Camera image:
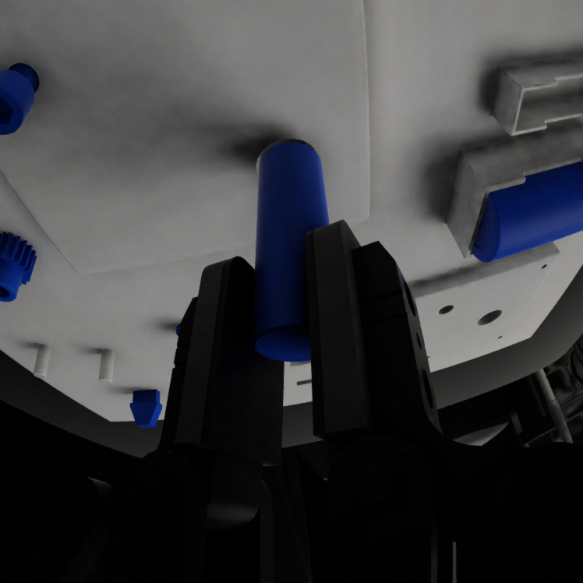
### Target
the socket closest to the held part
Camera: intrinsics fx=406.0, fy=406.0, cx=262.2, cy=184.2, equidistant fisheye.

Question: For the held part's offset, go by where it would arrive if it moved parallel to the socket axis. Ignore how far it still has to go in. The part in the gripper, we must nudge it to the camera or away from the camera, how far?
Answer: Away from the camera, 4.1 mm.

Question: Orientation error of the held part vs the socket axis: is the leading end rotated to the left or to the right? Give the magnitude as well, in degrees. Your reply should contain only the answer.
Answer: 7° right

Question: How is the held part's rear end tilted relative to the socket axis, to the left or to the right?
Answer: Left

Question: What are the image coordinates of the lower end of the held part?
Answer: (290, 166)

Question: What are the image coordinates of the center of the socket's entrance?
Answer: (287, 164)

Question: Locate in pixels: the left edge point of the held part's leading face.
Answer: (259, 170)

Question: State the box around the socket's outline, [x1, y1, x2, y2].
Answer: [257, 139, 317, 187]

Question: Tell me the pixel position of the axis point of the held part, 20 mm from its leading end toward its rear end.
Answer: (292, 225)

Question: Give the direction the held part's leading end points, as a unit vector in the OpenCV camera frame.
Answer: [0.02, -0.69, 0.73]

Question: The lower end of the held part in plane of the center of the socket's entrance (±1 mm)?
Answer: No

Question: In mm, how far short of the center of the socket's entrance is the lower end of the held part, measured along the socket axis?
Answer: 5.8 mm

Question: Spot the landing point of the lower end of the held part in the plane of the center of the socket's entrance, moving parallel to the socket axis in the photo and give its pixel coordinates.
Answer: (286, 152)

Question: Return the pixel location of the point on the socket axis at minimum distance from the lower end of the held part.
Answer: (290, 178)
